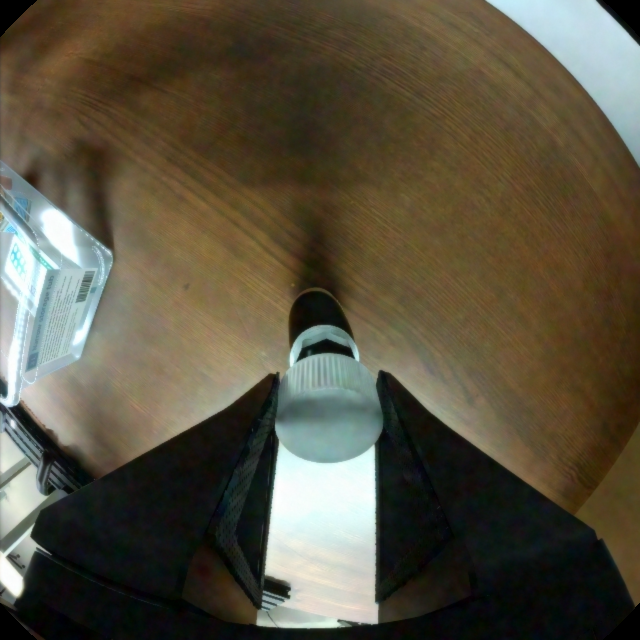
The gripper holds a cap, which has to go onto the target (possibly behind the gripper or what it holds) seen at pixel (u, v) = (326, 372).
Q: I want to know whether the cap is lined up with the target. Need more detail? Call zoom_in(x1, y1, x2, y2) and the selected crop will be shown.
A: zoom_in(220, 300, 410, 490)
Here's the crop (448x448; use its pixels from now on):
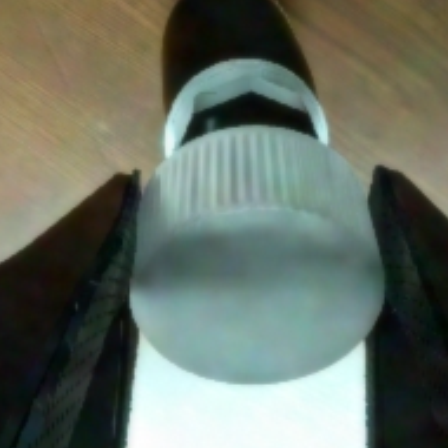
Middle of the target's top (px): (251, 170)
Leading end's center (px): (253, 223)
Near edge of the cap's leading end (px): (239, 125)
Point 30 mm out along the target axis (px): (262, 254)
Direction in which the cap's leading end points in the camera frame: [-0.02, -0.40, 0.92]
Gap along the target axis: 17.2 mm
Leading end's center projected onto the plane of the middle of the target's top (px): (247, 180)
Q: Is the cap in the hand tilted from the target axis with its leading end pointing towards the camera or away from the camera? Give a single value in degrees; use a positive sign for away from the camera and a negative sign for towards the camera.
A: -14
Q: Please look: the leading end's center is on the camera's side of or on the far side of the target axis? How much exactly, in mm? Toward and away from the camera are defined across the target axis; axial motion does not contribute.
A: 1.6 mm to the far side
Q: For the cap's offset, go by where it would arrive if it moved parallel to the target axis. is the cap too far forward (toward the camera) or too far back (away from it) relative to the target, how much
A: too far back, 1.6 mm
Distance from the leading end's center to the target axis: 1.7 mm
